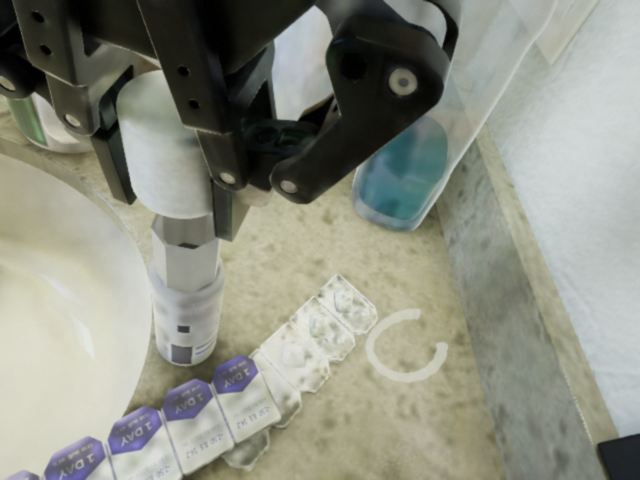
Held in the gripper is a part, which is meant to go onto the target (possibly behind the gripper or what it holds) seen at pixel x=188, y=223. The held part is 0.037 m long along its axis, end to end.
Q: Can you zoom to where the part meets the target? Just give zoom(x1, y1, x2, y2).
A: zoom(80, 50, 300, 270)
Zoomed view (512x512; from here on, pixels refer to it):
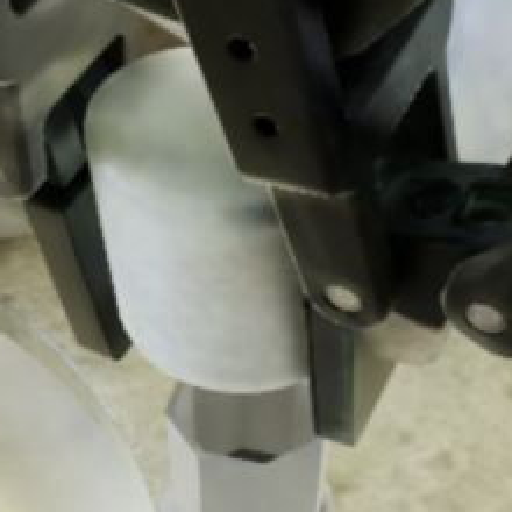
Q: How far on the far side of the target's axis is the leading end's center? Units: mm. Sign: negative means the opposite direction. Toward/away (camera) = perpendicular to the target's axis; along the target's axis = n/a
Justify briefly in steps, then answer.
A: Leading end at [240, 310], target at [253, 403]
Gap along the axis ≈ 28.3 mm
Pushed straight on, it lands at [239, 419]
Its miss has a component of 16.0 px toward the camera
Scale that way ≈ 4.34 px/mm
Offset = 16.0 / 4.34 = 3.7 mm
Answer: -3.7
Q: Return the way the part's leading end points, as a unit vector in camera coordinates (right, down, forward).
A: [-0.21, 0.55, 0.80]
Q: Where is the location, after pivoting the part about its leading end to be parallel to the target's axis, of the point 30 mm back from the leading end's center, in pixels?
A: [240, 156]
